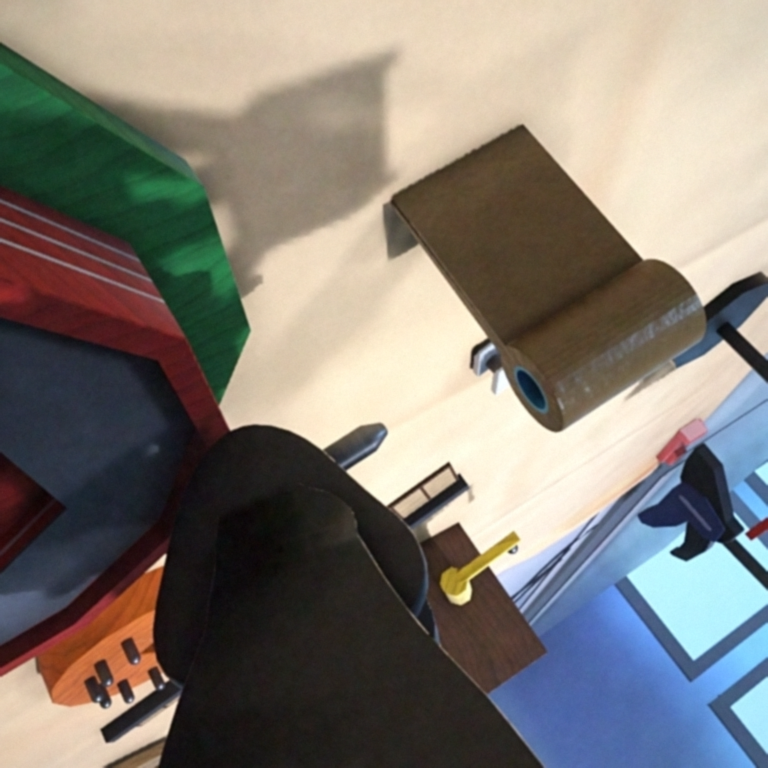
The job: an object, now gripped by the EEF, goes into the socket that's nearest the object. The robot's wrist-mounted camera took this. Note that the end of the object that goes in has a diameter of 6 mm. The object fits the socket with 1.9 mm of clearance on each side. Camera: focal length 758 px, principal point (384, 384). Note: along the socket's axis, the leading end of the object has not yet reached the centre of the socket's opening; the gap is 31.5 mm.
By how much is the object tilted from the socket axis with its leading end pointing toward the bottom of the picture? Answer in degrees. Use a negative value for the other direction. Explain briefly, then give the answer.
Leading end at (385, 427)
10 mm back along its center line: (342, 455)
If it were straight, that would be at (341, 454)
The difference has a component of 0.9 px toward the bottom of the picture
At about 5.15 px/mm, that's 0.9 / 5.15 = 0.2 mm
Its back end leans asin(0.2 / 10) = 1° that way, so its leading end points toward the top of the picture
So: -1
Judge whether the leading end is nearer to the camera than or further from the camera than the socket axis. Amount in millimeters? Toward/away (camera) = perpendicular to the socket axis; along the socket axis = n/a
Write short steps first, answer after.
Leading end at (385, 427), socket at (530, 389)
Gap along the axis ≈ 31.5 mm
Pushed straight in, it lands at (514, 347)
Its miss has a component of 9.5 px nearer to the camera
Scale that way ≈ 1.66 px/mm
Offset = 9.5 / 1.66 = 5.7 mm
So: 5.7 mm nearer
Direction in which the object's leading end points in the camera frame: [0.83, -0.52, 0.21]
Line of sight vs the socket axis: 71°
